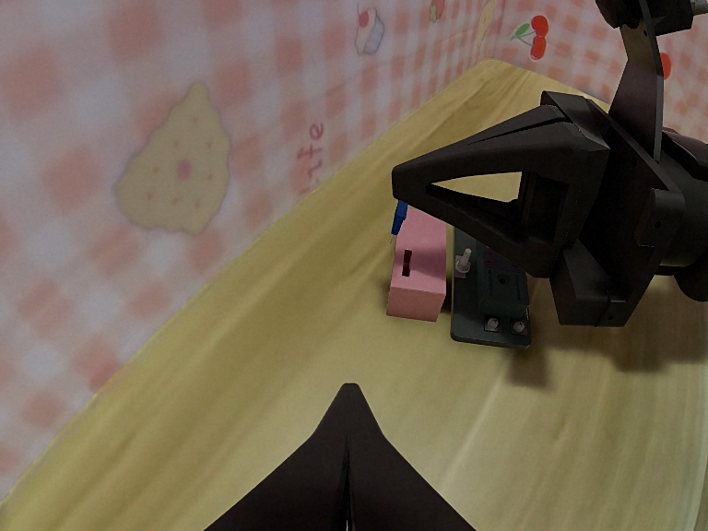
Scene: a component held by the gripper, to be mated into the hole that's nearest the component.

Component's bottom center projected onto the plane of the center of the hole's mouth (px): (387, 270)
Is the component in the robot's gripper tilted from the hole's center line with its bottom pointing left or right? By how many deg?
9.9° left
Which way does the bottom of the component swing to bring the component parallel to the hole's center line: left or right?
Right
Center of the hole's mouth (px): (407, 262)
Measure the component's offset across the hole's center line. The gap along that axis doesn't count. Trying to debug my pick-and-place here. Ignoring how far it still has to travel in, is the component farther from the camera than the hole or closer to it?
Closer
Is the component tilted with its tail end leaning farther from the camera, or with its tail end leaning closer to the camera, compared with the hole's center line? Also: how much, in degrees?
7.1° farther
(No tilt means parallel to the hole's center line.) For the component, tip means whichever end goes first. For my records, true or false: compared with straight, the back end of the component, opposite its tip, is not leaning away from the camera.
False
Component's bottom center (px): (392, 234)
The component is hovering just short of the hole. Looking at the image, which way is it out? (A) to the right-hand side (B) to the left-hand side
B
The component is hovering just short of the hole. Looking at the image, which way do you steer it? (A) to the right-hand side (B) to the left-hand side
A
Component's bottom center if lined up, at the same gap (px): (413, 226)
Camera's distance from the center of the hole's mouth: 19.4 cm
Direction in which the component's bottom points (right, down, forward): [-0.20, 0.69, 0.70]
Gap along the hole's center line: 27.3 mm
